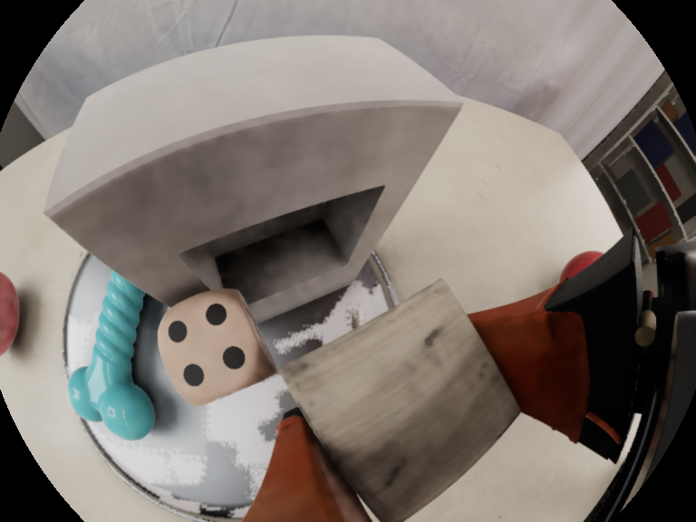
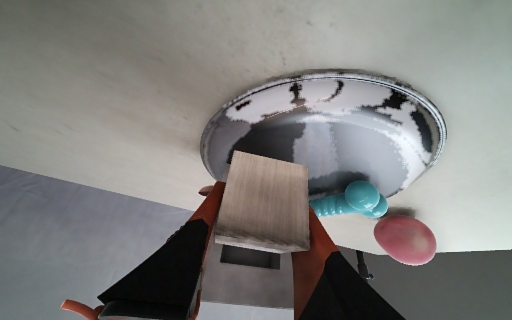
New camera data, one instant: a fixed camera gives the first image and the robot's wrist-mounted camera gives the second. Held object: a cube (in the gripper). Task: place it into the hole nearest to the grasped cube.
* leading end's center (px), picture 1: (350, 336)
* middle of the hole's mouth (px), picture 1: (289, 261)
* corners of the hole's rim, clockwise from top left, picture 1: (177, 254), (386, 184), (346, 264), (231, 311)
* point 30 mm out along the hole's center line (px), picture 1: (333, 352)
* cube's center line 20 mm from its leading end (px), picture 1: (382, 390)
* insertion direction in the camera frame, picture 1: [-0.45, -0.85, 0.28]
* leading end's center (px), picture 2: (252, 214)
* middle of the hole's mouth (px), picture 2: (253, 232)
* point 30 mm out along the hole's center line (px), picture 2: (263, 225)
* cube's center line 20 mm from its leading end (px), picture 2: (257, 207)
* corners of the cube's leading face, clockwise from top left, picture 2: (229, 180), (283, 191), (280, 253), (214, 242)
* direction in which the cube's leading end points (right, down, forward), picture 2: [-0.19, 0.49, 0.85]
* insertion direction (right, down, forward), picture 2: [-0.24, 0.52, 0.82]
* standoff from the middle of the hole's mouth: 28 mm
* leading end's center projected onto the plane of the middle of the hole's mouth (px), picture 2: (245, 222)
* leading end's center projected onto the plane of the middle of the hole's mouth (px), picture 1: (313, 261)
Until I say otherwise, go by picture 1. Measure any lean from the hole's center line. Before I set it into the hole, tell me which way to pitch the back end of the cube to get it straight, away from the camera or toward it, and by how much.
Away from the camera by 2°
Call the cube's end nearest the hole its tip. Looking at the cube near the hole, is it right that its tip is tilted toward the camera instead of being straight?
No
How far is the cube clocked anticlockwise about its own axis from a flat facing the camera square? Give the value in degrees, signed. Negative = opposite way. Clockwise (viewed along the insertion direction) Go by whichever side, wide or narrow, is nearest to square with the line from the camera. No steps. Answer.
-15
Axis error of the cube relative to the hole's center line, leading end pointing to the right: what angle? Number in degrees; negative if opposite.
-3
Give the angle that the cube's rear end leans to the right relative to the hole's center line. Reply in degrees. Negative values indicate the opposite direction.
3
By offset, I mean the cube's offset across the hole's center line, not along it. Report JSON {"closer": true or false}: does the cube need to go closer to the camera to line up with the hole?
{"closer": true}
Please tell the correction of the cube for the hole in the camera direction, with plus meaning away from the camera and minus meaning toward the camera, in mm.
-10 mm
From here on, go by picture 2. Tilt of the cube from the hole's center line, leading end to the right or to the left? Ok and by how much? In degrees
3° right
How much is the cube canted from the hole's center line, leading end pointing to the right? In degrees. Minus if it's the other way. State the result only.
3
